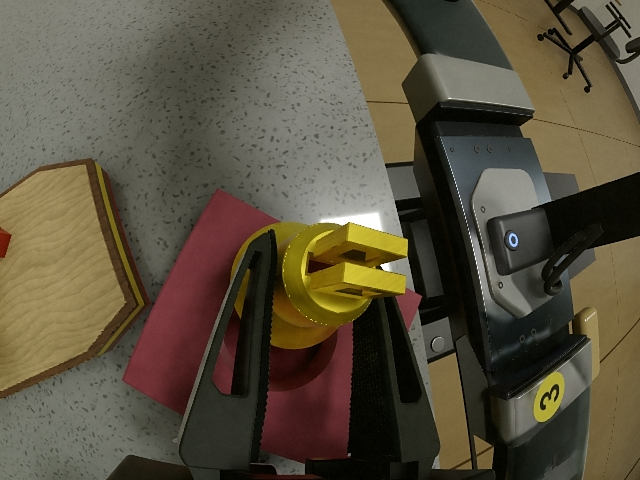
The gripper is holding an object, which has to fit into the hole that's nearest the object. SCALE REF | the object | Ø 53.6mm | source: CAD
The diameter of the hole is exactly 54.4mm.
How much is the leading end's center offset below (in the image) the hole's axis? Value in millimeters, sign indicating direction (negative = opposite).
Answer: -21.6

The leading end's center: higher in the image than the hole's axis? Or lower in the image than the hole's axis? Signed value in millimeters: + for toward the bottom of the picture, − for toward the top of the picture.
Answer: -21.6

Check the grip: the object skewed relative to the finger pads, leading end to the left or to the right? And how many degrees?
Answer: Right, 0.7°

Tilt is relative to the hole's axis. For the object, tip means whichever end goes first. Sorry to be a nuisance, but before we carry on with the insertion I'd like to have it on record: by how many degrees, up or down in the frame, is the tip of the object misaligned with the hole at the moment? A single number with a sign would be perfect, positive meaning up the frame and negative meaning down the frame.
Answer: -4.0°
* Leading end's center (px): [295, 284]
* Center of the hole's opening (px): [277, 333]
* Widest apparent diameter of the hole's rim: 122 px
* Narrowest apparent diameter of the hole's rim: 119 px
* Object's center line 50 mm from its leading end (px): [356, 266]
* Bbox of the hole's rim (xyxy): [216, 272, 337, 391]

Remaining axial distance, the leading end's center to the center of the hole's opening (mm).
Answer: Can't tell exactly from nearly end-on: about 0 to 14 mm. A look from the side would settle it.
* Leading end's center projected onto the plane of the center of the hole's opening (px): [292, 284]
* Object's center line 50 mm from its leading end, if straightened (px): [322, 278]
